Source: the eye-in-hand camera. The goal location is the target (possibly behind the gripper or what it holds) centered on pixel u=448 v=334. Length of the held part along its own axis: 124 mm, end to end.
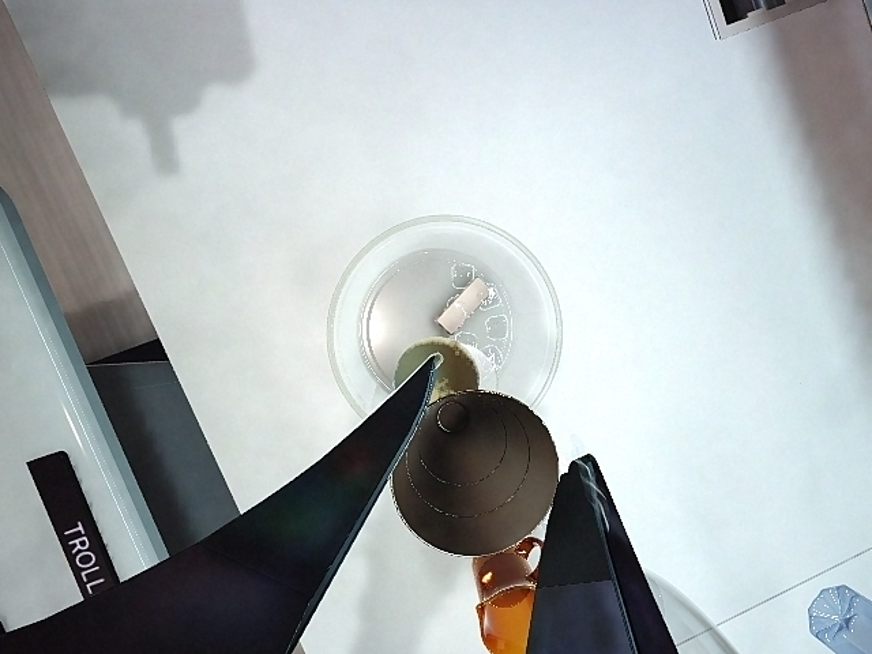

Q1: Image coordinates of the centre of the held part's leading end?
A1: (437, 379)
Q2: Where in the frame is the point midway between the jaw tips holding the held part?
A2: (495, 412)
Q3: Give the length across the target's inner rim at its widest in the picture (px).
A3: 226 px
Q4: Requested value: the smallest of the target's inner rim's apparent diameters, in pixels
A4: 223 px
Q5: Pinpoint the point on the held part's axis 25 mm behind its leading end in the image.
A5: (440, 388)
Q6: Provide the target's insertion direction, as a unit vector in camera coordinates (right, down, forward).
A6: [-0.08, -0.04, 1.00]
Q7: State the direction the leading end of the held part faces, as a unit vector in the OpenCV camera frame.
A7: [-0.08, -0.05, 1.00]
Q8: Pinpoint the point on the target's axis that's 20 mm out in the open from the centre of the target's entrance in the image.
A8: (452, 337)
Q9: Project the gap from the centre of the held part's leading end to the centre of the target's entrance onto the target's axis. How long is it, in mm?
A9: Can't tell exactly when looking along the axis: roughly 0 to 21 mm. A look from the side would settle it.
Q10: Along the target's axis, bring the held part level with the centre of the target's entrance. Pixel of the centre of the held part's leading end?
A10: (435, 376)
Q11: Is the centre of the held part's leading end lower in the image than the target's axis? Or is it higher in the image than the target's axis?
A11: Lower
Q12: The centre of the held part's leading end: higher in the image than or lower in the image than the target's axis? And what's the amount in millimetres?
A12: Lower, 26.7 mm
